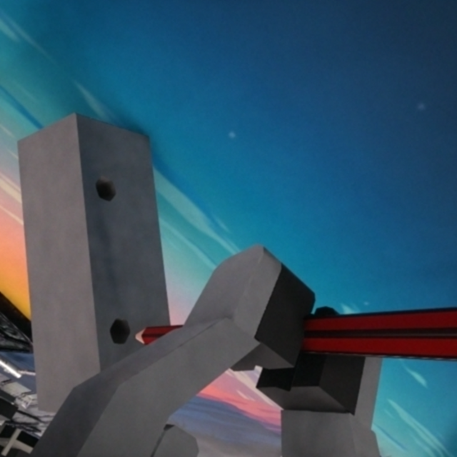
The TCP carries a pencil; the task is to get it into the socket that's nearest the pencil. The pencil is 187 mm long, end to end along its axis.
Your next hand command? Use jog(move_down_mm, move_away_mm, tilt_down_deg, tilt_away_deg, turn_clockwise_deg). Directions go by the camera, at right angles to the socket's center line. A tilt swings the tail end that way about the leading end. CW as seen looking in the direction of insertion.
jog(-2.3, -0.1, 0, 27, 0)
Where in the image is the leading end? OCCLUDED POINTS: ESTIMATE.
[134, 336]
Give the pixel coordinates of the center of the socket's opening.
[120, 331]
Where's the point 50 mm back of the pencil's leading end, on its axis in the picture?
[185, 335]
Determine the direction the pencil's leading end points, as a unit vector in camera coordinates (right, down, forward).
[-0.51, 0.23, 0.83]
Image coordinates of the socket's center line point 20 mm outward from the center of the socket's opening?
[155, 329]
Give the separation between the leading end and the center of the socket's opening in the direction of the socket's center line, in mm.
8 mm
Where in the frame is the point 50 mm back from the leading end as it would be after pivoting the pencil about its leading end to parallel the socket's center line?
[238, 333]
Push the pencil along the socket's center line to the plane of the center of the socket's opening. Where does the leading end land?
[120, 336]
